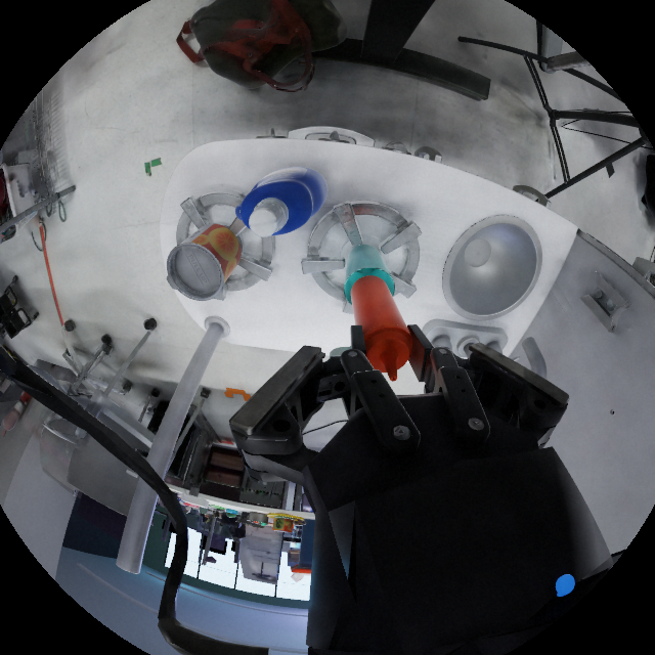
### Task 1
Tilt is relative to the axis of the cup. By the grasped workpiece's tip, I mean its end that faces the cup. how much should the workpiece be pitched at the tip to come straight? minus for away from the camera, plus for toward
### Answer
+7.7°

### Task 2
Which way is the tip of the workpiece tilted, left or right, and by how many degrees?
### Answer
Left, 4.0 degrees

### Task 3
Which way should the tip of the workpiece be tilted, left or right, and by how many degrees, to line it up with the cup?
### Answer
Right, 4.0 degrees
